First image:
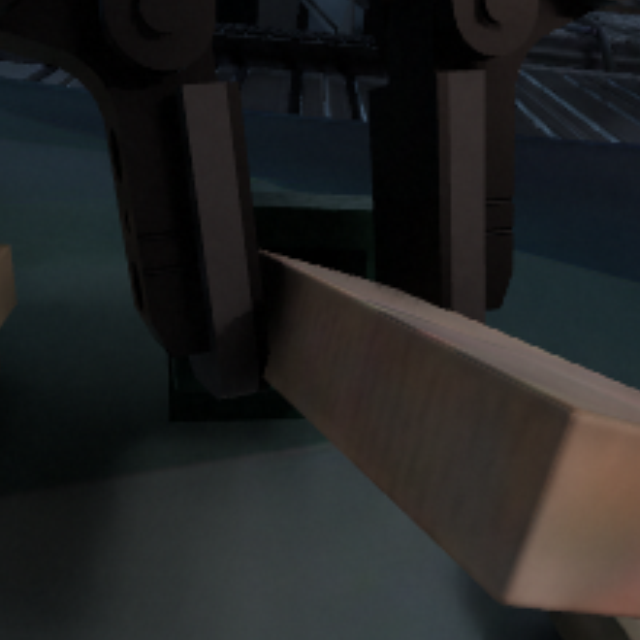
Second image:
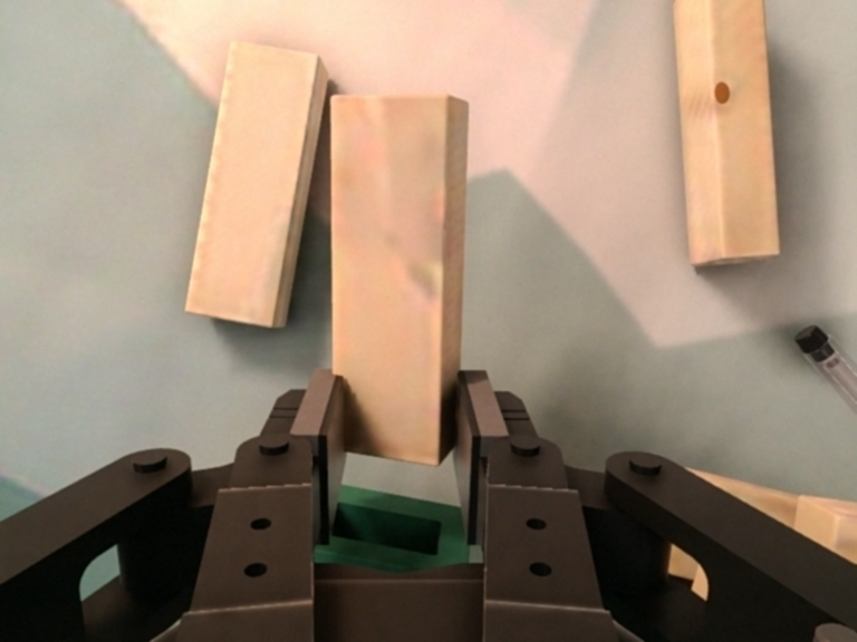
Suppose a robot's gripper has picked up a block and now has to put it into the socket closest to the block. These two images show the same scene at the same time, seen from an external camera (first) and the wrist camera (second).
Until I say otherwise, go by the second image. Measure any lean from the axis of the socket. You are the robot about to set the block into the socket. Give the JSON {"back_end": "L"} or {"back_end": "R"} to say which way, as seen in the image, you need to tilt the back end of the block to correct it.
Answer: {"back_end": "R"}

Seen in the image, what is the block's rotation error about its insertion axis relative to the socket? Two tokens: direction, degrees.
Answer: clockwise 15

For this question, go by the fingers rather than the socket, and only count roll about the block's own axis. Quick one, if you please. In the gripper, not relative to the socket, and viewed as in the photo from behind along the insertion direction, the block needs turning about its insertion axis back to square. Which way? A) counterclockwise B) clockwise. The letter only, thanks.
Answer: A
